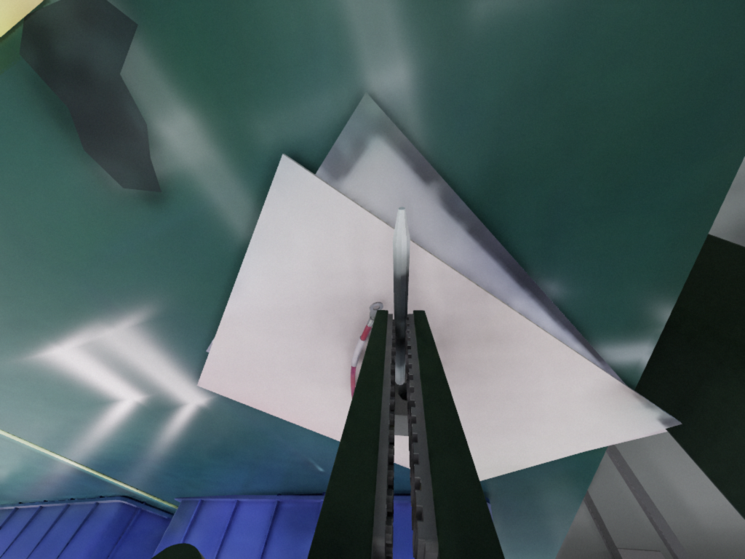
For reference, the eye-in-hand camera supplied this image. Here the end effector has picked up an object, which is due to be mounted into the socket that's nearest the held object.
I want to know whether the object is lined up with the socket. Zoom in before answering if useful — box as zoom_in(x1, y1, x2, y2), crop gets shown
zoom_in(350, 310, 450, 410)
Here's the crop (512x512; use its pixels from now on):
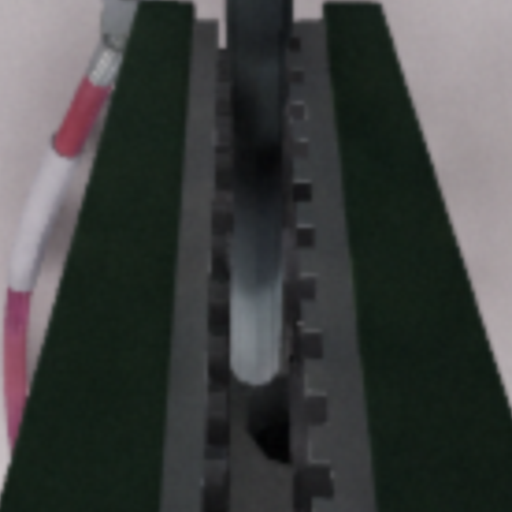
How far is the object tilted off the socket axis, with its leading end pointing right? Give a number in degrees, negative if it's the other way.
+1
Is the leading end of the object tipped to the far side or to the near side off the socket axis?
Far side
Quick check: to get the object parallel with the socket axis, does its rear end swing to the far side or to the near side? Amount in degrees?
7° to the far side
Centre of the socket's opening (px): [296, 419]
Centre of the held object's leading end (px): [254, 365]
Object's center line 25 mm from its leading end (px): [255, 242]
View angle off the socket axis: 31°
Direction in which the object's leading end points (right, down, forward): [0.07, 0.76, 0.65]
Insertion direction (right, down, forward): [0.04, 0.83, 0.55]
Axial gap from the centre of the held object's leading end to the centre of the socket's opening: 9.0 mm
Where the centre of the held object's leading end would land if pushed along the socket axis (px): [252, 412]
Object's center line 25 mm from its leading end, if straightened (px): [260, 214]
